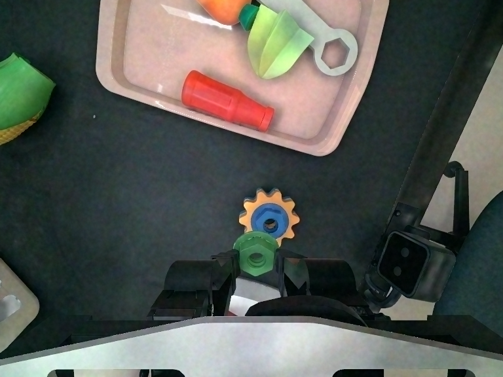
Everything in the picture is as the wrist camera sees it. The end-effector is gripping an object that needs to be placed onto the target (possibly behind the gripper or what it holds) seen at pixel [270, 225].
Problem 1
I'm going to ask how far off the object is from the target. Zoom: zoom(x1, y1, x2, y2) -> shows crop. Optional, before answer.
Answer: zoom(200, 180, 320, 300)
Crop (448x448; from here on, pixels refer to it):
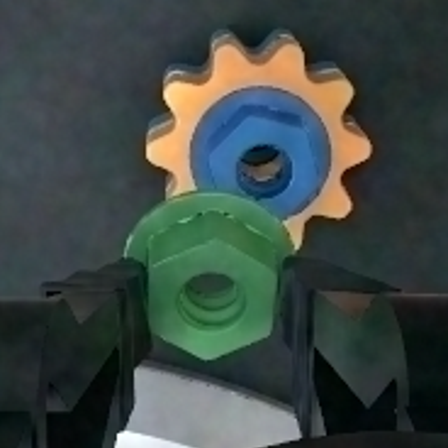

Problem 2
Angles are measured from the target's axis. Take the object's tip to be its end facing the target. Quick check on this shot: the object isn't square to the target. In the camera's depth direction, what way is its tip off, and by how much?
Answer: Toward the camera, 10.2°

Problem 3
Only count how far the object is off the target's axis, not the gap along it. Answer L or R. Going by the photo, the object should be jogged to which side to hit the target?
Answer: R

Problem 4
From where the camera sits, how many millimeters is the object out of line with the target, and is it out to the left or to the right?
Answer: 15 mm, to the left

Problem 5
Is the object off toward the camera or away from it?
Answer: away

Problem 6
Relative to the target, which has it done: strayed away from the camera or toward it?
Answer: away

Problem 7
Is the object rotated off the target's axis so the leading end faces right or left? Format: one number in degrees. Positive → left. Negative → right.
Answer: -2.0

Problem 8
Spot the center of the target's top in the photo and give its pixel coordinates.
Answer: (264, 172)

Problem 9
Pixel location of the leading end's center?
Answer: (209, 263)

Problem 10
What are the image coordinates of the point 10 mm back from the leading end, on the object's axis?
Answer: (211, 294)

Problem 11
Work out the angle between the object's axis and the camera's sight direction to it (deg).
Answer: 34.5 deg

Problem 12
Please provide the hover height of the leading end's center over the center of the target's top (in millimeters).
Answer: 30 mm

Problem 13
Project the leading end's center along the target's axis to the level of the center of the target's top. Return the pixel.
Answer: (205, 209)
